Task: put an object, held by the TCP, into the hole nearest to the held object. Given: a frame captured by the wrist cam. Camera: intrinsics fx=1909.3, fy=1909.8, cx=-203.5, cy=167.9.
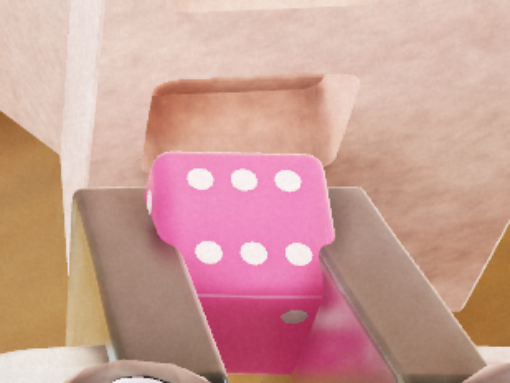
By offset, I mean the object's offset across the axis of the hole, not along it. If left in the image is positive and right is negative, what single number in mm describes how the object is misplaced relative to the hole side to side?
+2.6 mm
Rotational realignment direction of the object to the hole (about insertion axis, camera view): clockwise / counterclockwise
counterclockwise
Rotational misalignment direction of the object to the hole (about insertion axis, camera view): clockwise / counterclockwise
clockwise
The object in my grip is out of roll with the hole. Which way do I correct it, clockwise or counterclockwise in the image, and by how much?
Counterclockwise, by 5°.
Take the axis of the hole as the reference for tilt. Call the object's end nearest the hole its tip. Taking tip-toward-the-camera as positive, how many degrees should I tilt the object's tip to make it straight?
8 degrees
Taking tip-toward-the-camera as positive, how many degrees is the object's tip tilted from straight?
-8 degrees
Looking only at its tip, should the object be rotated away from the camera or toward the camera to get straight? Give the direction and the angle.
Toward the camera, 8°
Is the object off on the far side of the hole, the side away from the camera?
No
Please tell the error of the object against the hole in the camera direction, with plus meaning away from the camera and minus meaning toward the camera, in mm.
-3.6 mm
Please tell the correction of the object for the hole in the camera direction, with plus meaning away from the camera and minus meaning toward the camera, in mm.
+3.6 mm
